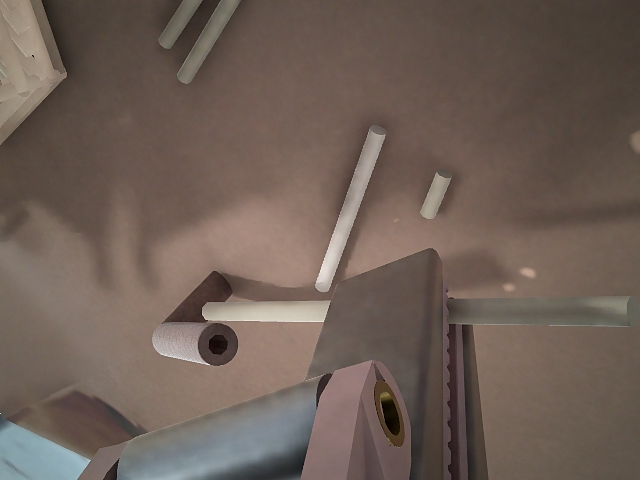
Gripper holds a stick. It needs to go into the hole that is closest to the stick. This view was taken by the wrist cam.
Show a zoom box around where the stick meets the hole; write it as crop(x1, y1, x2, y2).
crop(130, 230, 270, 370)
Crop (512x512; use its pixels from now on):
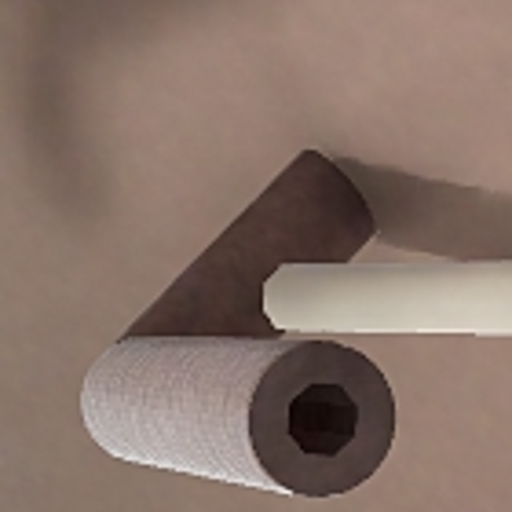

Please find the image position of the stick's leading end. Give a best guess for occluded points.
(290, 297)

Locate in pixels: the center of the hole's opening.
(322, 419)

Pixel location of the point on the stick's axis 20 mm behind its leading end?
(480, 297)

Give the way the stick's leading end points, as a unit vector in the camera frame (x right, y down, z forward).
[-0.69, 0.07, 0.72]

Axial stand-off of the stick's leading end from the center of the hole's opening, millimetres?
10 mm

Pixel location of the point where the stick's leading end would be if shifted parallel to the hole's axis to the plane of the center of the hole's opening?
(249, 298)

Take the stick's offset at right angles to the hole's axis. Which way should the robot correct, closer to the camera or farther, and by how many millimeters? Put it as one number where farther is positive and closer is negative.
+6 mm

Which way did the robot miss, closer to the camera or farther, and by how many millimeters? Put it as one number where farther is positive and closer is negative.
-6 mm

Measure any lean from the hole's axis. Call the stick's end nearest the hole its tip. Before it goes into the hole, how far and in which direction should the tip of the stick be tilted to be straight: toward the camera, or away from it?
19° away from the camera

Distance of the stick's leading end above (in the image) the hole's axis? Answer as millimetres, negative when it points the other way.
8

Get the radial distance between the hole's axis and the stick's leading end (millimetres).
10 mm
